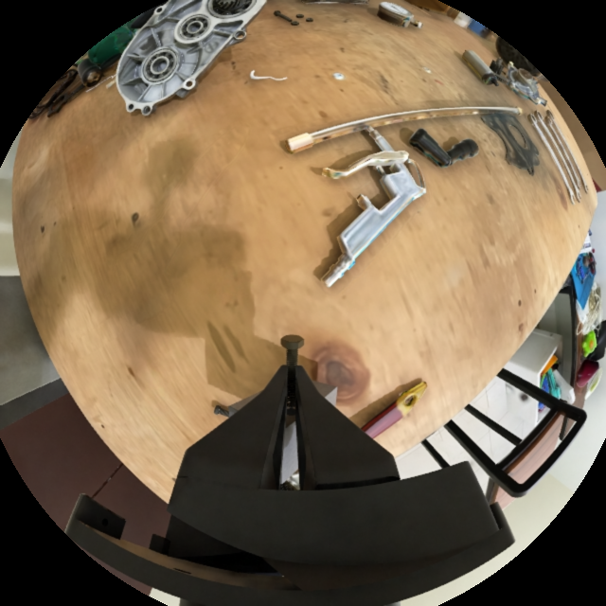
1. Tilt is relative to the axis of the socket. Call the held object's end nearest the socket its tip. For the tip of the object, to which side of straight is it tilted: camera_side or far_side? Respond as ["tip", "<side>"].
["tip", "far_side"]

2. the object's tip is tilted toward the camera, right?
no
